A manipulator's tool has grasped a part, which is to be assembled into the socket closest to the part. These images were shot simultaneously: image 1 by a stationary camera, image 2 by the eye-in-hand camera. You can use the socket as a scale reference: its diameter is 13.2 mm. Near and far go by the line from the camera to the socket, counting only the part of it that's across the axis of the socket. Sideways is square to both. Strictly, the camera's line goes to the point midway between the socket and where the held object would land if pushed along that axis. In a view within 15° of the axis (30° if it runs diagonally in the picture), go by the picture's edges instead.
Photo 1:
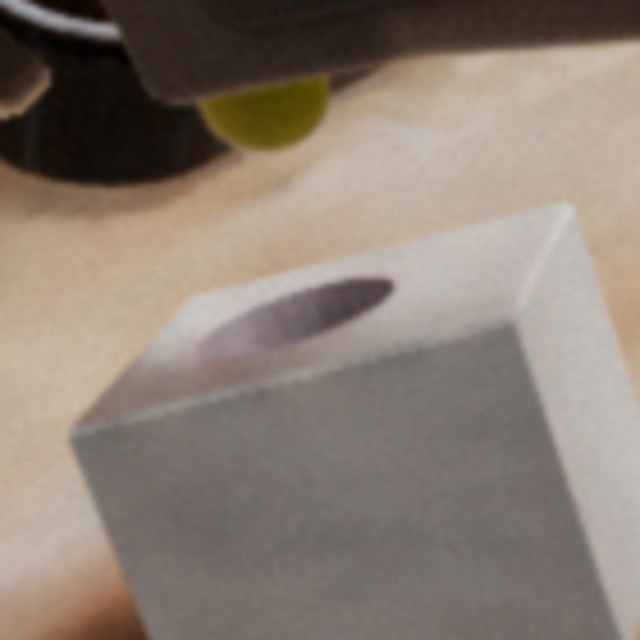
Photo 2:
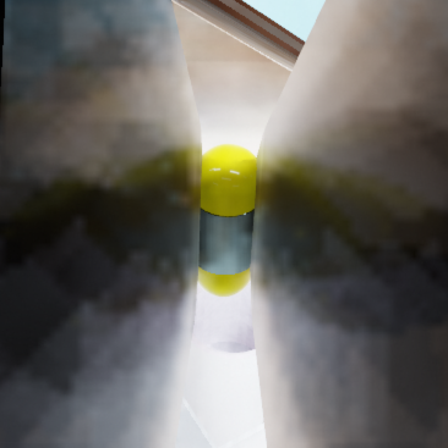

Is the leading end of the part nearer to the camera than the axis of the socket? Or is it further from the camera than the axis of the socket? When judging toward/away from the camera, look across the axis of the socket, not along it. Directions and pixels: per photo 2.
nearer
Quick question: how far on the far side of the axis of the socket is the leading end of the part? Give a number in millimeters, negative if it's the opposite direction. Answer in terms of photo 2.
-7
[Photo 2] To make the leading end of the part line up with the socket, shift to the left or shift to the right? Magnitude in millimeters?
2 mm right
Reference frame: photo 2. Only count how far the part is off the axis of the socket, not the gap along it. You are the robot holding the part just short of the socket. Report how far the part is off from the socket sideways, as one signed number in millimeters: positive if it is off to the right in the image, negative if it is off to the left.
-2 mm
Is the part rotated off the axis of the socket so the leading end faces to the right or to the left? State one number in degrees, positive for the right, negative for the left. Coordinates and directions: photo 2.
1
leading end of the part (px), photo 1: (286, 148)
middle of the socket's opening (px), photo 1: (297, 316)
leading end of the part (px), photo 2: (222, 287)
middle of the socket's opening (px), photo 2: (232, 316)
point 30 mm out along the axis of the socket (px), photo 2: (248, 149)
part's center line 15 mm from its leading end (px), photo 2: (227, 196)
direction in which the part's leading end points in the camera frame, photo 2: [-0.07, 0.85, 0.52]
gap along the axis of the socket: 13 mm
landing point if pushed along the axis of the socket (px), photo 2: (217, 356)
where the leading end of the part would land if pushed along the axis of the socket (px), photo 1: (350, 325)
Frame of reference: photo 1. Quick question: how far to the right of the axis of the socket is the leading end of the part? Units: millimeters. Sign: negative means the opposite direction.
3
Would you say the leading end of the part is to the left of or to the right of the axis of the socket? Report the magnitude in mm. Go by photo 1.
3 mm right
